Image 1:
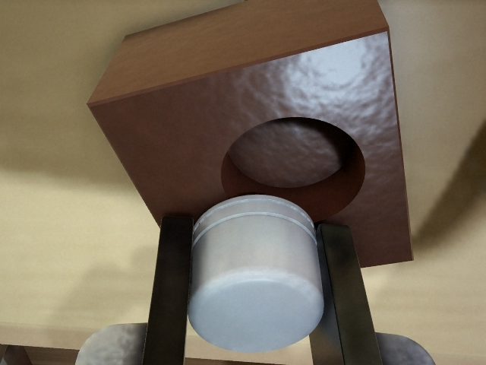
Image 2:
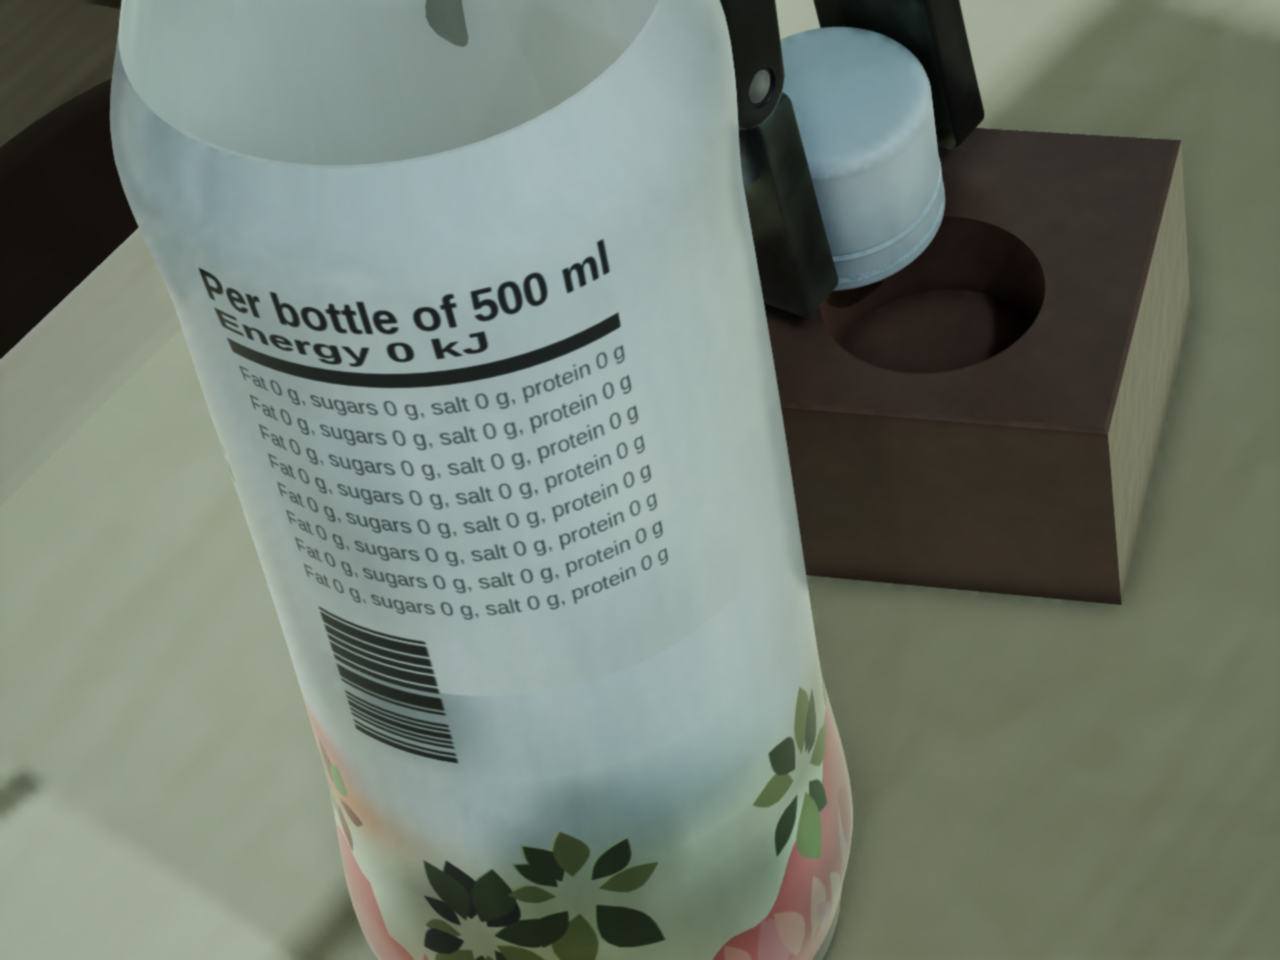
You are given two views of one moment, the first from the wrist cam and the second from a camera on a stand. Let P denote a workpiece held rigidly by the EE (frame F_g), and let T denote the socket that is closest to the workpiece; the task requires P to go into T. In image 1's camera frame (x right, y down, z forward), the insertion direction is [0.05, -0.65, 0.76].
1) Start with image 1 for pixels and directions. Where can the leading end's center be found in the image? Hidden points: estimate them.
(253, 240)
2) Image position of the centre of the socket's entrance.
(292, 177)
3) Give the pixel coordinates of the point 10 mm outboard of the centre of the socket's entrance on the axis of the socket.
(293, 207)
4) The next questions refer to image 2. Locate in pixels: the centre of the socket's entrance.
(931, 293)
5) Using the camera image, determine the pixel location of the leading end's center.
(838, 212)
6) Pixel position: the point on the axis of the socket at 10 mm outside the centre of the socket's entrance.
(925, 240)
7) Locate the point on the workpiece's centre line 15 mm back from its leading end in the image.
(826, 139)
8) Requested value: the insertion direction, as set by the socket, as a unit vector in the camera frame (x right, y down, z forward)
[0.14, 0.70, 0.70]
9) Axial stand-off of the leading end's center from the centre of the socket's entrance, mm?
1.5 mm
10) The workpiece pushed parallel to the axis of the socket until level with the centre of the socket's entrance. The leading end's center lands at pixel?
(839, 220)
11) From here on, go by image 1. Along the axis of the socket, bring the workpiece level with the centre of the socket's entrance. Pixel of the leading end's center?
(253, 235)
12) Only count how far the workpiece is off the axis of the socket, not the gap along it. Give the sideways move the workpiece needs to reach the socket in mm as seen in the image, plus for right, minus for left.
+9.2 mm
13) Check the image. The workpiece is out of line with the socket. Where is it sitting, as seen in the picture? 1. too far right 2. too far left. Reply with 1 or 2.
2
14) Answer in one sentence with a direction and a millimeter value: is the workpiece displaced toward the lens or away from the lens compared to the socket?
It is displaced 19.6 mm away from the lens.
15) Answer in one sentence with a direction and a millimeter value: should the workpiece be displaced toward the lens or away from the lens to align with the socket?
It should be displaced 19.6 mm toward the lens.
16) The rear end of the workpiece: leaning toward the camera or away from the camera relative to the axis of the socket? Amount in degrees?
1.7 degrees toward
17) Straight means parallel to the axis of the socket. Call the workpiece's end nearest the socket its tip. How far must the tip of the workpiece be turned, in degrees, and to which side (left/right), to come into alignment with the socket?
4.8 degrees, right
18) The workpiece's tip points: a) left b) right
a
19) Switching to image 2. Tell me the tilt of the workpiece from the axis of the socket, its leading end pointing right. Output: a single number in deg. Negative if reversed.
1.1
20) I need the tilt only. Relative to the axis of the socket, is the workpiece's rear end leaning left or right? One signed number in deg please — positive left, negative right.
1.1
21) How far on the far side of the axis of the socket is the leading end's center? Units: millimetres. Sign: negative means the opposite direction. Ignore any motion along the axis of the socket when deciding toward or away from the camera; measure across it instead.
18.2
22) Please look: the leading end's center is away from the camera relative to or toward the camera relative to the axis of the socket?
Away
